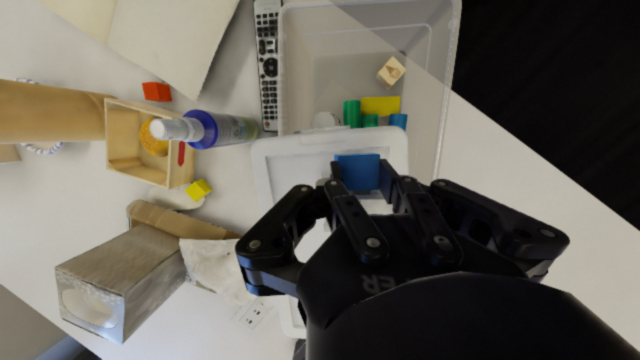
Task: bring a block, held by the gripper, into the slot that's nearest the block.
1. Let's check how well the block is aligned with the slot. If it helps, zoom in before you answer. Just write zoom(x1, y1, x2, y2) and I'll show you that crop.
zoom(310, 150, 410, 250)
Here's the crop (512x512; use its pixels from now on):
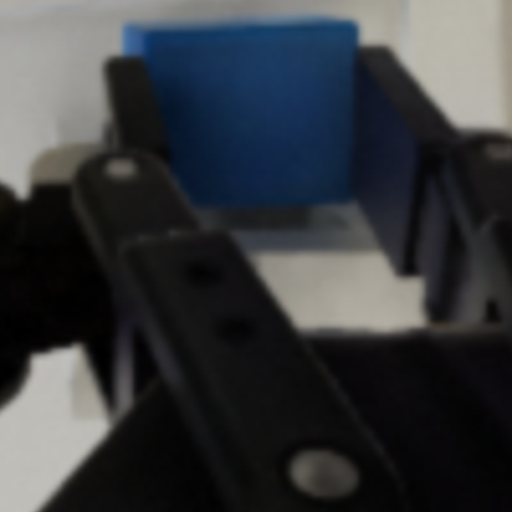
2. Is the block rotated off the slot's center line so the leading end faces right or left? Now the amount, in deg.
1° right
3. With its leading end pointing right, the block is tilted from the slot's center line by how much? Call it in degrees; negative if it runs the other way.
+1
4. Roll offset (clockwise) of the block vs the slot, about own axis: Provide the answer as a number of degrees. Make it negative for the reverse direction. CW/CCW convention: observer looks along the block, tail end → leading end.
0
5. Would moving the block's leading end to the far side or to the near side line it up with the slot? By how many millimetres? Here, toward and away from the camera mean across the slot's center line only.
Hard to tell from this view: probably between 2.0 mm to the near side and 11.0 mm to the far side. I'd look again from closer, or from another side.
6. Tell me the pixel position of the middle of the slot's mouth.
[231, 214]
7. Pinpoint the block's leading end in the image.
[234, 196]
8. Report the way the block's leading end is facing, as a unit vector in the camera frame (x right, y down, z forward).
[0.03, 0.98, 0.21]
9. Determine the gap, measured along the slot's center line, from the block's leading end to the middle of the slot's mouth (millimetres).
3.9
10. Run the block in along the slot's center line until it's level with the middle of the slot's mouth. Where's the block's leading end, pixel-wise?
[234, 217]
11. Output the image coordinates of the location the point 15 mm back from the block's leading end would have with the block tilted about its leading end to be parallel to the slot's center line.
[237, 109]
